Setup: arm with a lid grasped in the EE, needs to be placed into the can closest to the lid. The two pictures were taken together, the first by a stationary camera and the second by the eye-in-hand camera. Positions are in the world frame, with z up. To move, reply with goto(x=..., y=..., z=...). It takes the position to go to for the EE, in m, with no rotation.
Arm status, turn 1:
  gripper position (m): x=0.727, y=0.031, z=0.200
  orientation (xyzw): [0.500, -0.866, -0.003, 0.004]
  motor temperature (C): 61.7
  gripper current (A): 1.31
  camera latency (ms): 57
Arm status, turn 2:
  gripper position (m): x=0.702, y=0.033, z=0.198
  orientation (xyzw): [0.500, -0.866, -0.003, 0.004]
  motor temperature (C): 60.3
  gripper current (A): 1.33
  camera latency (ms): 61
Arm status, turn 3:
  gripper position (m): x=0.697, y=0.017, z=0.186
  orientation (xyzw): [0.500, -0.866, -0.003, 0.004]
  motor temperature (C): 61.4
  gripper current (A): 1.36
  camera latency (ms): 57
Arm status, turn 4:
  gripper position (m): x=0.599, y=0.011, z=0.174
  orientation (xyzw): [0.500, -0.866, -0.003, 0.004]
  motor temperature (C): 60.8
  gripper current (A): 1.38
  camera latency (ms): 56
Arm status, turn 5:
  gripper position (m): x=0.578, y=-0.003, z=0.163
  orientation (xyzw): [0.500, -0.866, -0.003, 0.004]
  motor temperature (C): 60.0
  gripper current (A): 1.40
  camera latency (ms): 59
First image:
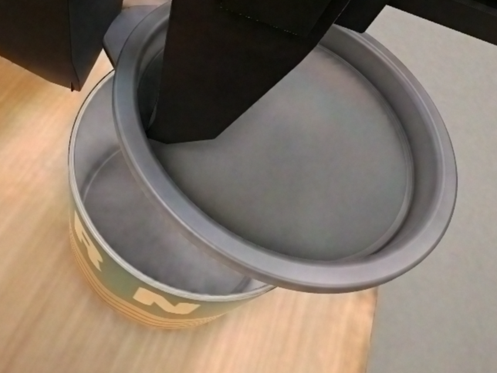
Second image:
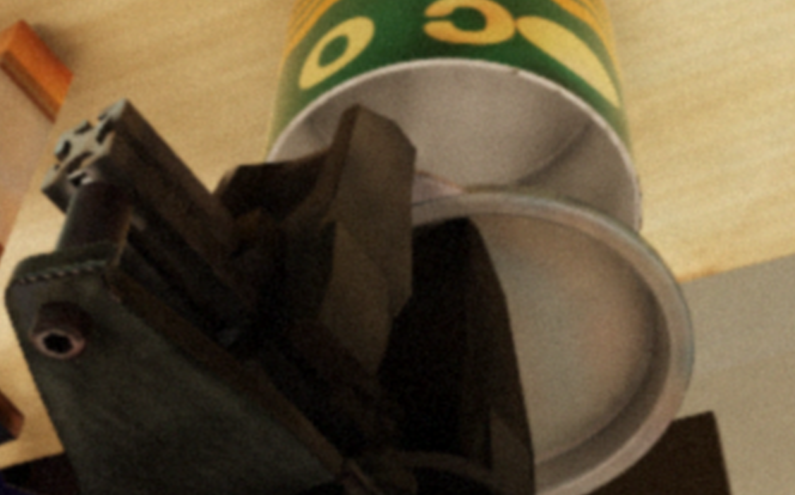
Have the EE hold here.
goto(x=0.578, y=-0.003, z=0.163)

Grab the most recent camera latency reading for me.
59 ms

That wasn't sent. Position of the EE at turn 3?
x=0.697, y=0.017, z=0.186
